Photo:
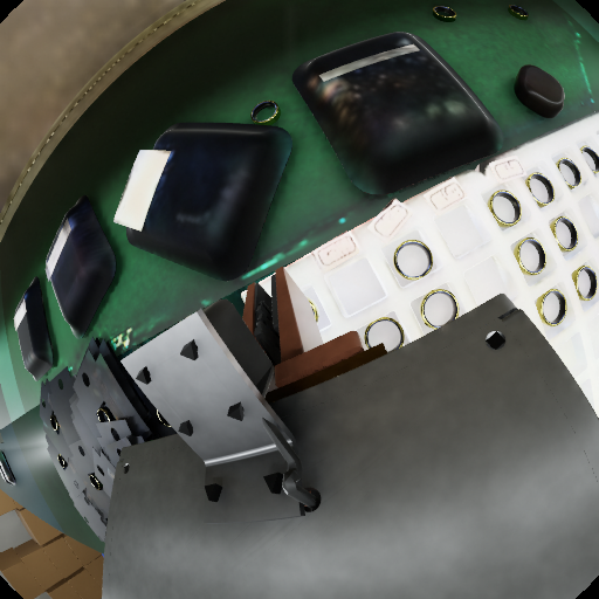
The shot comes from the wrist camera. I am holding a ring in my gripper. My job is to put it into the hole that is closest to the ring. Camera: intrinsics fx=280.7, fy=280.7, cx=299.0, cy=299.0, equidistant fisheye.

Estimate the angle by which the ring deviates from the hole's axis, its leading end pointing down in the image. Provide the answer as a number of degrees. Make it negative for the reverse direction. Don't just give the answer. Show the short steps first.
Leading end at x=298, y=315
10 mm back along its center line: x=294, y=318
If it were straight, that would be at x=293, y=316
The difference has a component of 2.8 px down in the image
At about 1.93 px/mm, that's 2.8 / 1.93 = 1.5 mm
Its rear end leans asin(1.5 / 10) = 9° that way, so its leading end points up in the image
So: -9
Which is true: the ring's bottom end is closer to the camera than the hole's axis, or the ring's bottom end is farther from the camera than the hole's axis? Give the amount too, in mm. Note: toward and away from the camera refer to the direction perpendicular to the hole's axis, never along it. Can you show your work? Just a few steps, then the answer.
Leading end at x=298, y=315, hole at x=300, y=314
Gap along the axis ≈ 7.1 mm
Pushed straight in, it lands at x=302, y=314
Its miss has a component of 1.4 px closer to the camera
Scale that way ≈ 1.67 px/mm
Offset = 1.4 / 1.67 = 0.8 mm
So: 0.8 mm closer
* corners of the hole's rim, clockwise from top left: x=271, y=304, x=310, y=282, x=332, y=325, x=291, y=345
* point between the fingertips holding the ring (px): x=279, y=295
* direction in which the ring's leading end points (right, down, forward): [0.20, -0.13, 0.97]
